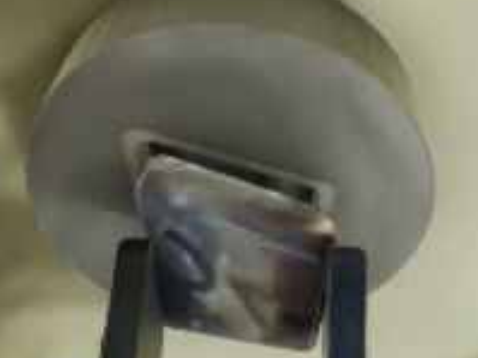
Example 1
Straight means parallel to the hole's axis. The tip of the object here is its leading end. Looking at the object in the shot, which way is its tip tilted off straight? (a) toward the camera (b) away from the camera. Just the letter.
b
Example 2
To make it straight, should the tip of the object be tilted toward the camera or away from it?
The tip should be tilted 18° toward the camera.
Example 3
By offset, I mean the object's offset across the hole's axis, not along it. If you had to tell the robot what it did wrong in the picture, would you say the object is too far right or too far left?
I'd say it's too far right.
